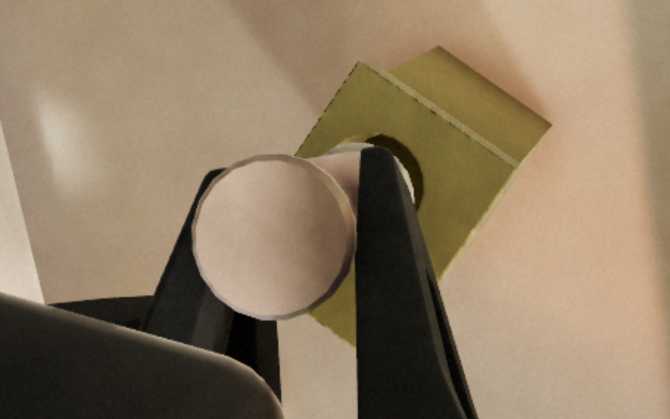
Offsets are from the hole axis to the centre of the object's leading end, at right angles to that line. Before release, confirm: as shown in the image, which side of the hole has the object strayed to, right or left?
Right
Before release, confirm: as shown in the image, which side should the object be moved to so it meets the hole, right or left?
Left
